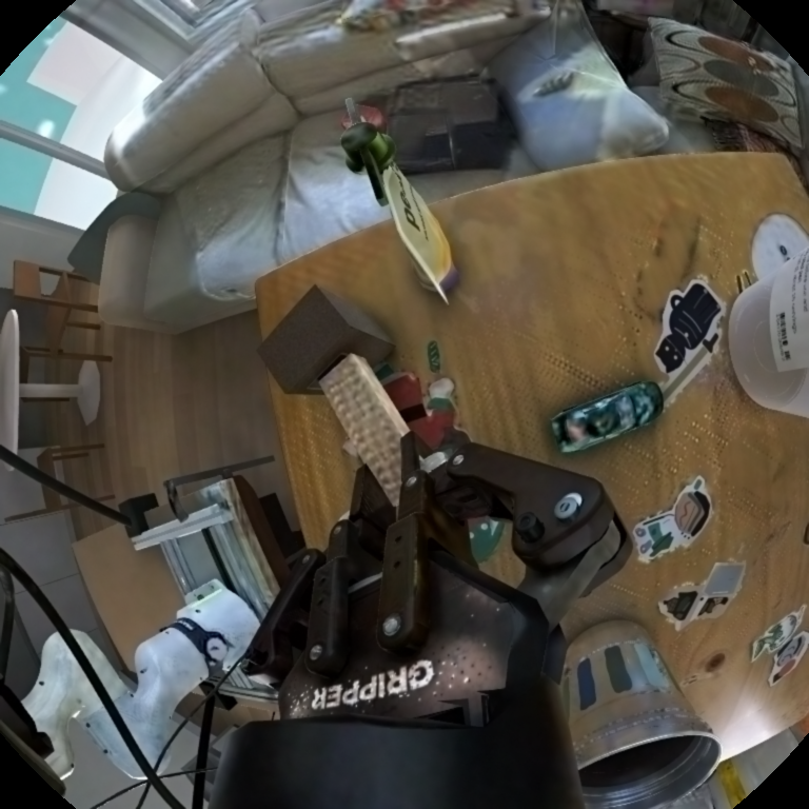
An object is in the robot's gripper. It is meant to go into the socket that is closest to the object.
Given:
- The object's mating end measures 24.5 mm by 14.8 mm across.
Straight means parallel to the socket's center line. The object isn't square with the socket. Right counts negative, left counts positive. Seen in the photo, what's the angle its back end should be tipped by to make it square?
-7°

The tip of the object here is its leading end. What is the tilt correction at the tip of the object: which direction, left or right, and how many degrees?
Left, 7°

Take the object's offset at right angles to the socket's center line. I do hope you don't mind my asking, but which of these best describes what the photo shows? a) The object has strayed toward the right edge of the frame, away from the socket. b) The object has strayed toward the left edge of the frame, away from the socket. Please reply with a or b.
a

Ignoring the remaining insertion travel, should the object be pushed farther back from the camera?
Yes.

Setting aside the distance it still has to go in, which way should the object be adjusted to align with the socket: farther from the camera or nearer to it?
Farther

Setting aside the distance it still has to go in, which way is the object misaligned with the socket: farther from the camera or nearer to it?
Nearer

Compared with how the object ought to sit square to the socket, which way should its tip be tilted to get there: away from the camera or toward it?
Toward it
